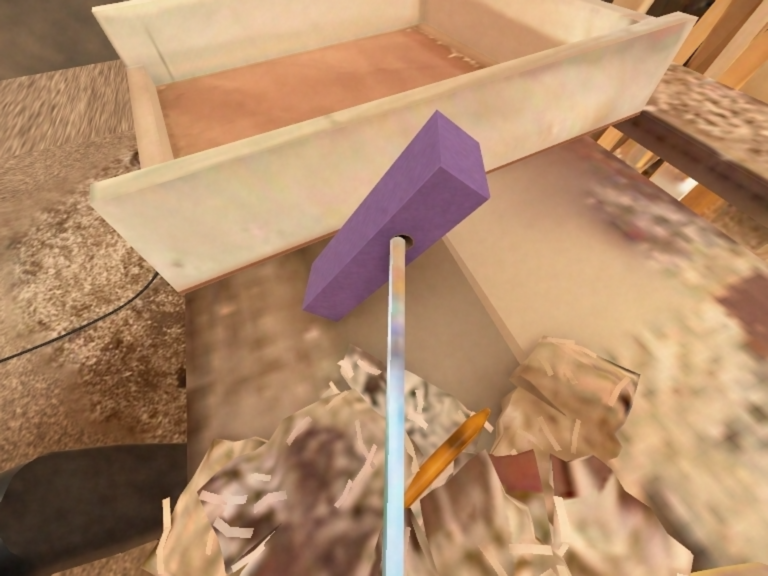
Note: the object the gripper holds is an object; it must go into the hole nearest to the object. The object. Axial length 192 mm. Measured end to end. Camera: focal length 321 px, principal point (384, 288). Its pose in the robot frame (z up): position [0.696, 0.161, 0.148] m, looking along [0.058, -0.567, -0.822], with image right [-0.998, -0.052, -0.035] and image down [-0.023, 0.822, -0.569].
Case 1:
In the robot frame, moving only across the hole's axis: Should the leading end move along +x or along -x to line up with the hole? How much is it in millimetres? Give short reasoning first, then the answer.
Move right ≈ 1.9 mm, along [-1.00, 0.00, -0.02]
Move to the far side ≈ 2.8 mm, along [0.02, 0.00, -1.00]
x: 1.9 × -1.0 + 2.8 × 0.02 = -1.8 mm
Final answer: -x, 1.8 mm

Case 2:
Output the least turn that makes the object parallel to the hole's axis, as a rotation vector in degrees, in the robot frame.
[7, 0, -1]

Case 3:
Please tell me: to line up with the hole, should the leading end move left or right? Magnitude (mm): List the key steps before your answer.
Leading end at (397, 238), hole at (402, 242)
Gap along the axis ≈ 0.6 mm
Pushed straight in, it lands at (397, 237)
Its miss has a component of 4.4 px left
Scale that way ≈ 2.33 px/mm
Offset = 4.4 / 2.33 = 1.9 mm
Final answer: Right, 1.9 mm

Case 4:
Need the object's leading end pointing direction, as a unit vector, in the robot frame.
[0.02, -0.99, 0.11]

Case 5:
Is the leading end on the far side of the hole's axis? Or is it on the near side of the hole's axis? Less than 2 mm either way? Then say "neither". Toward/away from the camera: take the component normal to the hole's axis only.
Near side

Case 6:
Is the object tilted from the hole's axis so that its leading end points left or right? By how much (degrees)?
Left, 1 degree

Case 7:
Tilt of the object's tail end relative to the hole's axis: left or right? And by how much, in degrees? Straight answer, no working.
Right, 1 degree

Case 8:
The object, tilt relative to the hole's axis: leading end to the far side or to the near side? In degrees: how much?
Near side, 7 degrees

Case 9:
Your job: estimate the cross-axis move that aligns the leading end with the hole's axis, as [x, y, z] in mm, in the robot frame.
[-1.8, 0.0, -2.8]

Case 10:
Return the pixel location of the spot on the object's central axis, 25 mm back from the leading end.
(396, 291)

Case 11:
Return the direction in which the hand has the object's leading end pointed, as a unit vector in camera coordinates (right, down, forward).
[0.03, -0.88, 0.47]

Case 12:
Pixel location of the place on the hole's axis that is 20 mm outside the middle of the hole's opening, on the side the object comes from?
(401, 279)
